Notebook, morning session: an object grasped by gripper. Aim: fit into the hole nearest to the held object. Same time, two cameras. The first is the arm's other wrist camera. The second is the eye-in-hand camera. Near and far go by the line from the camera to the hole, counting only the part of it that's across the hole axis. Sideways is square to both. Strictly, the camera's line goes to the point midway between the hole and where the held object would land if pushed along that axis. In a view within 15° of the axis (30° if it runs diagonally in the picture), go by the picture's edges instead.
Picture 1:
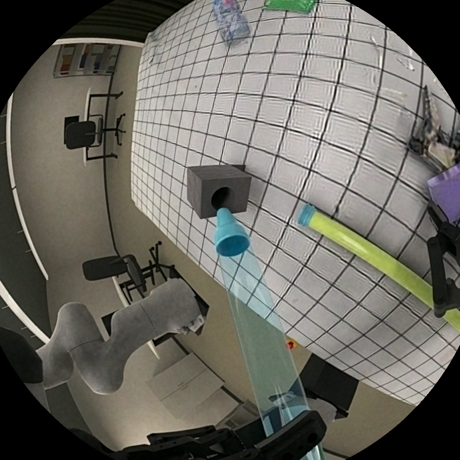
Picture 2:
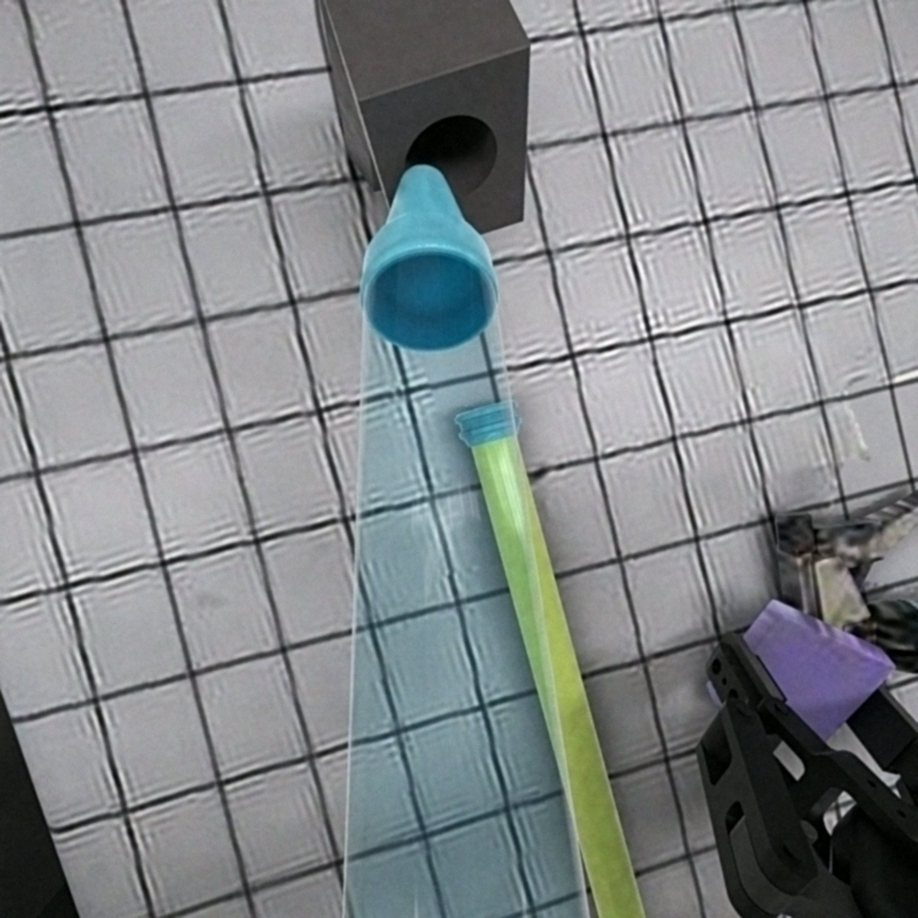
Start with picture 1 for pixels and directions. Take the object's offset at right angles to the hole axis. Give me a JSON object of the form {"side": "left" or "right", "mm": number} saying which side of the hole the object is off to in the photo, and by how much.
{"side": "left", "mm": 10}
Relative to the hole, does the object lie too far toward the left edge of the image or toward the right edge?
It lies too far toward the left edge.
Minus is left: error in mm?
-10 mm
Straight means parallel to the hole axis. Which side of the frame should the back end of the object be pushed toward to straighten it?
Right
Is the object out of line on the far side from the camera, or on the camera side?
On the far side from the camera, 5 mm.
